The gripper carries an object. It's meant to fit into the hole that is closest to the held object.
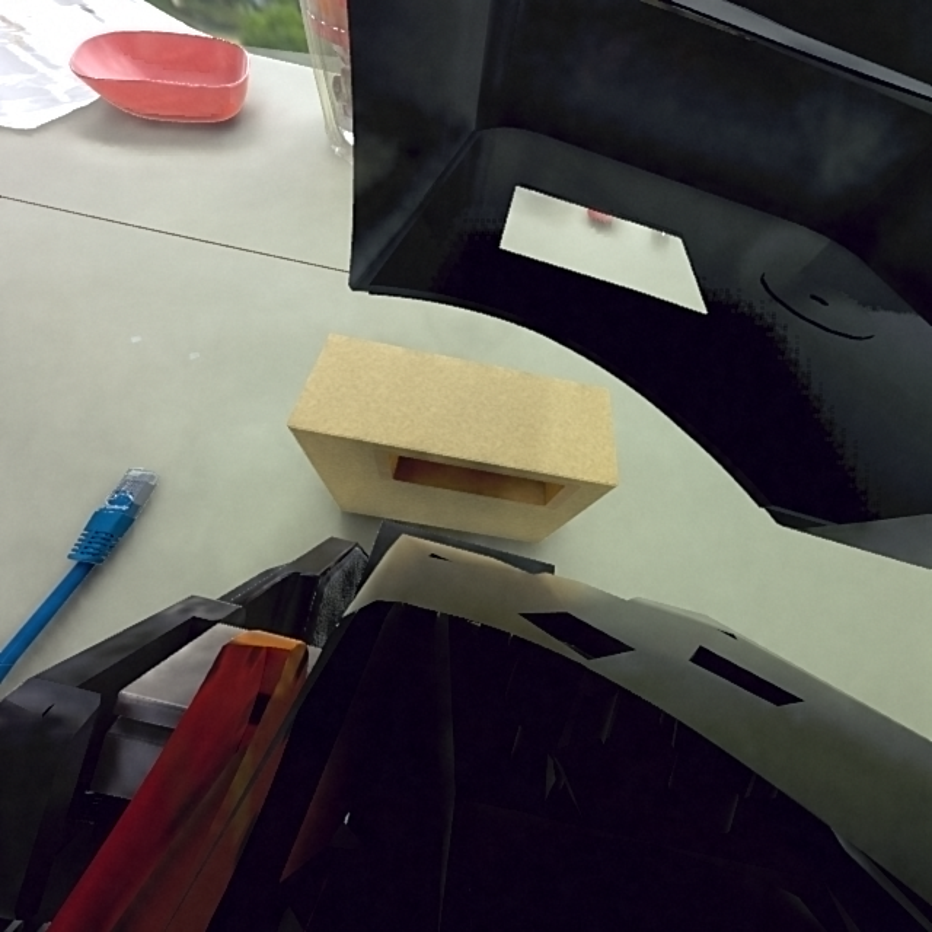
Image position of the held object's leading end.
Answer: x=464, y=550
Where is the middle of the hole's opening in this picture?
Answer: x=473, y=482
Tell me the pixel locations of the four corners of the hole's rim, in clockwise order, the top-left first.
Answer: x=388, y=453, x=566, y=485, x=544, y=506, x=392, y=479
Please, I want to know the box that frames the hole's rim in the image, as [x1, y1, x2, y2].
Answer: [388, 453, 566, 506]
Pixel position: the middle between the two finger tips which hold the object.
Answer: x=454, y=586
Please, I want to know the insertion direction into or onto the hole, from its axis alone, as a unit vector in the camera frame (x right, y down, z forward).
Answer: [0.13, -0.87, 0.47]
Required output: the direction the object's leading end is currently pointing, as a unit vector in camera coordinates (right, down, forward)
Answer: [0.20, -0.82, 0.54]
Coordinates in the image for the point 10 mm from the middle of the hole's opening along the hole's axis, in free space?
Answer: x=470, y=510
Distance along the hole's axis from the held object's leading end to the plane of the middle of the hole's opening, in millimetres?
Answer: 21 mm
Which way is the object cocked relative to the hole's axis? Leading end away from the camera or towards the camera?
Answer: away
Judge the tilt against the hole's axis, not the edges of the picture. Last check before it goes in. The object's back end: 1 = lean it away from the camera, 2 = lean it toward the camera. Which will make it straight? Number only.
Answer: 1
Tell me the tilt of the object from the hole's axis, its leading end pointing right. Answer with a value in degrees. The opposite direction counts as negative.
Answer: 4
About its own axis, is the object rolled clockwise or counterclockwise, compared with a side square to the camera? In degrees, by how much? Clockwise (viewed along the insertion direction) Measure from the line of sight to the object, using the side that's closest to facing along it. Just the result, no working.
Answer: clockwise, 7°
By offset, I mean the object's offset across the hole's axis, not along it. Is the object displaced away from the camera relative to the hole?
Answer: Yes
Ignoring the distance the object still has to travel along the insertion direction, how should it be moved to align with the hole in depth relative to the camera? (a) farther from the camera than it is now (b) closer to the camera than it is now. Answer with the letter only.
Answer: b
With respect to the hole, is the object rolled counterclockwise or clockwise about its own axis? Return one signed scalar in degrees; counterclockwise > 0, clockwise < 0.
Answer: -2
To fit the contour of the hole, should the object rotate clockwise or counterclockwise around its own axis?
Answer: counterclockwise
